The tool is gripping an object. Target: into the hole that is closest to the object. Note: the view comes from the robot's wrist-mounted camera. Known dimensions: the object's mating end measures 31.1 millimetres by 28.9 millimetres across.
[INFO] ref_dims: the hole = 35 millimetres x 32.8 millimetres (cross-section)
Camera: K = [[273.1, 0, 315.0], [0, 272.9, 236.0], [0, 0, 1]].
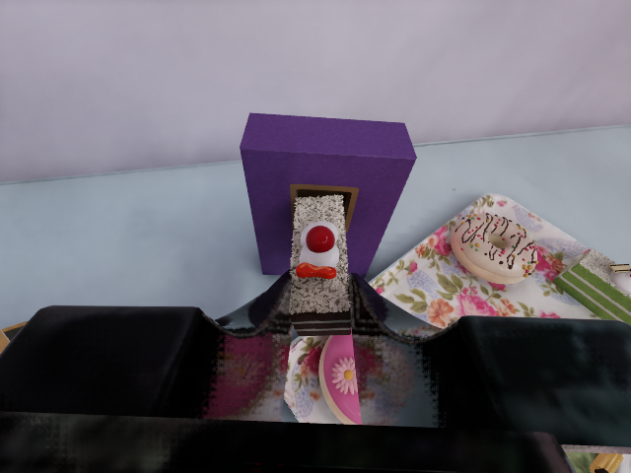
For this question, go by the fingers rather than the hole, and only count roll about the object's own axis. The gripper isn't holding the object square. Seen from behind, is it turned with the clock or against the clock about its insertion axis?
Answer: It's turned against the clock.
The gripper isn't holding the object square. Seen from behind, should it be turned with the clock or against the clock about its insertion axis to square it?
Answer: It should be turned with the clock.
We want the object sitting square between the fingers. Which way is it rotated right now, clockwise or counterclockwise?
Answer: Right now it's rotated counterclockwise, by 6°.
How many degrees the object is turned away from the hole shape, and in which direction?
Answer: 10° counterclockwise
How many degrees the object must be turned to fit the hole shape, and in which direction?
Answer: 10° clockwise
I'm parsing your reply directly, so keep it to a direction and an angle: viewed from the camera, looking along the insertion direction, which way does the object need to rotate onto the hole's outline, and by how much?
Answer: clockwise 10°
